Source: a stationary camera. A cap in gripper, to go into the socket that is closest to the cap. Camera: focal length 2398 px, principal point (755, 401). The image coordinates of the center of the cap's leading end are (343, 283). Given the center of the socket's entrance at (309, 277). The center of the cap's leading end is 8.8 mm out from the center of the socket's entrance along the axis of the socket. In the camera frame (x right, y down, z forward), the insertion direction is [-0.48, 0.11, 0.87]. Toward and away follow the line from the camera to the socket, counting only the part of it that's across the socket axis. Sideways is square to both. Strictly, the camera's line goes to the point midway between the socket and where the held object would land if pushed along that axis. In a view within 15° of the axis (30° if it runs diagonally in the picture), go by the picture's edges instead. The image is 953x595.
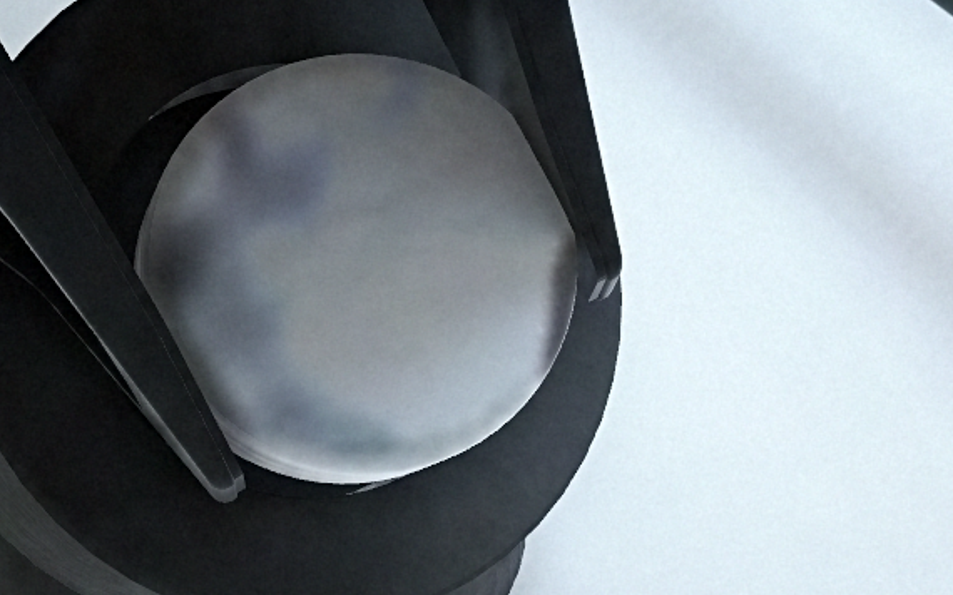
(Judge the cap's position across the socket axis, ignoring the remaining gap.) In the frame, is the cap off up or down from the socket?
down
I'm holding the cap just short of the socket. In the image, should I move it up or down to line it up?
up
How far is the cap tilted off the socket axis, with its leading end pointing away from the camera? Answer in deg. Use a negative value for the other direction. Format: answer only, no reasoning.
+11
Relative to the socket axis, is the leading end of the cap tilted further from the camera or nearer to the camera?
further
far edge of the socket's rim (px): (491, 188)
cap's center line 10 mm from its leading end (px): (357, 271)
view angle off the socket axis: 20 deg
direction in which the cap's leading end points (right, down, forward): [-0.29, 0.07, 0.95]
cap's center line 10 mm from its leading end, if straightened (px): (376, 267)
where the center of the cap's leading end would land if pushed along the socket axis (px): (316, 296)
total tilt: 12 deg
